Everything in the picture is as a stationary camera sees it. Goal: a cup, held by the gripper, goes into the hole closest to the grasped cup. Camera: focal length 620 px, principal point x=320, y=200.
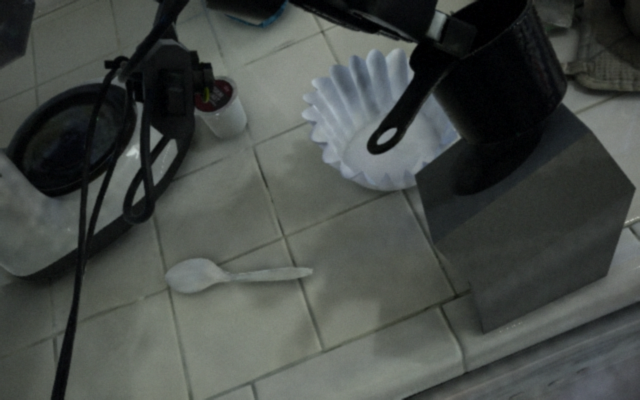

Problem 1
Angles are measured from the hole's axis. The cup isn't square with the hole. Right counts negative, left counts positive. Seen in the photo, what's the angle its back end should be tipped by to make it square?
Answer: 9°

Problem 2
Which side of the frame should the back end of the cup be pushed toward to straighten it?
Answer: Left

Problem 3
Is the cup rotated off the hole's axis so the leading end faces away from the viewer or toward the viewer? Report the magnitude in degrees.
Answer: Away, 4°

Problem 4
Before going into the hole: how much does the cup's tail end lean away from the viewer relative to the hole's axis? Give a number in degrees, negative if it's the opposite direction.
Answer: -4

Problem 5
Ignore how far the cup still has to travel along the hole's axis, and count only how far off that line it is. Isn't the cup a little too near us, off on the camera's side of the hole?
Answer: Yes

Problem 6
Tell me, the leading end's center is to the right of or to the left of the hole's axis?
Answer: Right

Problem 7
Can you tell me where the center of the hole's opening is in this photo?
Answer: x=493, y=153

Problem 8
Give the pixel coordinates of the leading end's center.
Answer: x=512, y=109

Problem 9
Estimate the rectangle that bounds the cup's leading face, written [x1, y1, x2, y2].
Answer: [462, 74, 567, 146]

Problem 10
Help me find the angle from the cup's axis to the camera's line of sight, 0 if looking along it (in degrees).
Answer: 62°

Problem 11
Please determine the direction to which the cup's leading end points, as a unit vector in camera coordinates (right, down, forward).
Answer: [0.56, 0.72, 0.42]

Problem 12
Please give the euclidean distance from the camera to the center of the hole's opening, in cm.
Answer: 41.8 cm

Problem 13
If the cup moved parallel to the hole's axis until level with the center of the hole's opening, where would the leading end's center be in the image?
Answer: x=528, y=129

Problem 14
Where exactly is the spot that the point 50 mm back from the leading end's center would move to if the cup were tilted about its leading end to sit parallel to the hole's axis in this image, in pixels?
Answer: x=463, y=50

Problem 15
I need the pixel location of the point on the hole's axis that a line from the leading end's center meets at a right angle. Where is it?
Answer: x=476, y=134
